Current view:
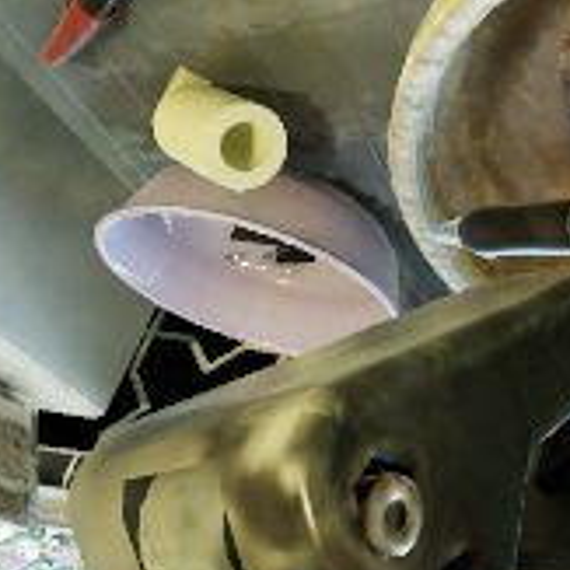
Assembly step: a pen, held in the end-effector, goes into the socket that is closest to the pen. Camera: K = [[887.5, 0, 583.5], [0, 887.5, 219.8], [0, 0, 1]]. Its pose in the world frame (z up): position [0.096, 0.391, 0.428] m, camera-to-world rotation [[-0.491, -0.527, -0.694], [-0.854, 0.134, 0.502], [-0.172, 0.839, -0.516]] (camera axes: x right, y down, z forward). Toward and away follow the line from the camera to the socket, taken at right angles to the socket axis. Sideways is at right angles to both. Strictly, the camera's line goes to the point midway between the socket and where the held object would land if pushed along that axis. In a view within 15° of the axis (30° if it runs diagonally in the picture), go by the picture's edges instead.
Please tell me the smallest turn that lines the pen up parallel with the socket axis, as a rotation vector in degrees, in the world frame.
[-17, -3, -5]

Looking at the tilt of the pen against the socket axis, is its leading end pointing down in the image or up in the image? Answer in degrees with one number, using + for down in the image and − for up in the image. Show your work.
Leading end at (429, 233)
30 mm back along its center line: (522, 228)
If it were straight, that would be at (511, 271)
The difference has a component of 43.7 px up in the image
At about 4.8 px/mm, that's 43.7 / 4.8 = 9.1 mm
Its tail end leans asin(9.1 / 30) = 18° that way, so its leading end points down in the image
Final answer: +18

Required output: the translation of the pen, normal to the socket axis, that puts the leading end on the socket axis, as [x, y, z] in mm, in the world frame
[-0.1, -0.2, -0.3]

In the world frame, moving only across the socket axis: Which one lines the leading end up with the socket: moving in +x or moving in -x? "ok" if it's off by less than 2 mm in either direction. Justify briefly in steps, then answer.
Move down in the image ≈ -0.3 mm, along [-0.21, 0.44, 0.87]
Move away from the camera ≈ 0.2 mm, along [-0.98, -0.09, -0.19]
x: -0.3 × -0.21 + 0.2 × -0.98 = -0.1 mm
Final answer: ok

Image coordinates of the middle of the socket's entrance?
(245, 146)

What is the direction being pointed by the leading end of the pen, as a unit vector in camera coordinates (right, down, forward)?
[-0.76, 0.04, 0.65]

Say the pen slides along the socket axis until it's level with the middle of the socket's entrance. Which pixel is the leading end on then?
(244, 147)
